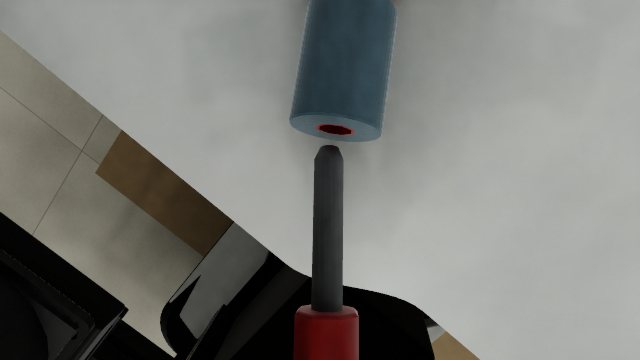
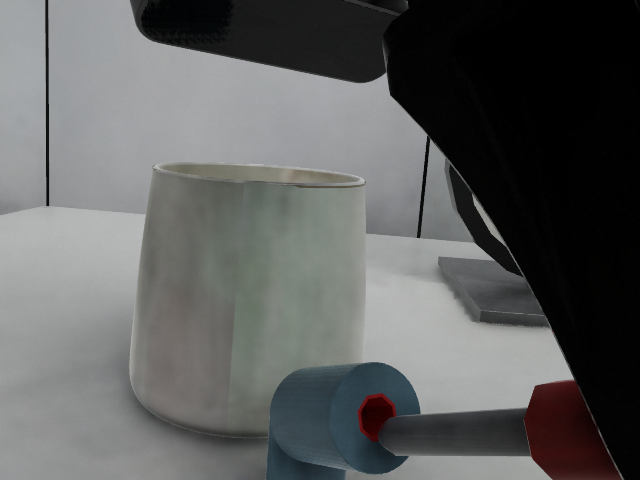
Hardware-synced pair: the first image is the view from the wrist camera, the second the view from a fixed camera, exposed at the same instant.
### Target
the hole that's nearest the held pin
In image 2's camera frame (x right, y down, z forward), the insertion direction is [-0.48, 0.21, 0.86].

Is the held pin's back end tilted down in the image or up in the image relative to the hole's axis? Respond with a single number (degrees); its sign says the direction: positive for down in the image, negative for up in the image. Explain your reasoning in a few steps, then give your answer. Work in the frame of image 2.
Leading end at (386, 435)
30 mm back along its center line: (491, 432)
If it were straight, that would be at (477, 444)
The difference has a component of 12.8 px up in the image
At about 5.6 px/mm, that's 12.8 / 5.6 = 2.3 mm
Its back end leans asin(2.3 / 30) = 4° that way, so its leading end points down in the image
Answer: -4
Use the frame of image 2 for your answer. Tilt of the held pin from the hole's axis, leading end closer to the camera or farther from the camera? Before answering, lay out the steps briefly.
Leading end at (386, 435)
30 mm back along its center line: (491, 432)
If it were straight, that would be at (477, 444)
The difference has a component of 14.7 px farther from the camera
At about 4.11 px/mm, that's 14.7 / 4.11 = 3.6 mm
Its back end leans asin(3.6 / 30) = 7° that way, so its leading end points closer to the camera
Answer: closer
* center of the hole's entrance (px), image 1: (334, 129)
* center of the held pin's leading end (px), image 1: (329, 147)
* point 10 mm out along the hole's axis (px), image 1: (329, 166)
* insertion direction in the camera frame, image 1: [0.15, -0.98, 0.11]
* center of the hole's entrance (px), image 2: (377, 417)
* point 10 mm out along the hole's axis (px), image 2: (403, 418)
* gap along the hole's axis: 4.1 mm
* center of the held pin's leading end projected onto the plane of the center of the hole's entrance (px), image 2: (376, 434)
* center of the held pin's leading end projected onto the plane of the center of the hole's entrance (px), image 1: (331, 132)
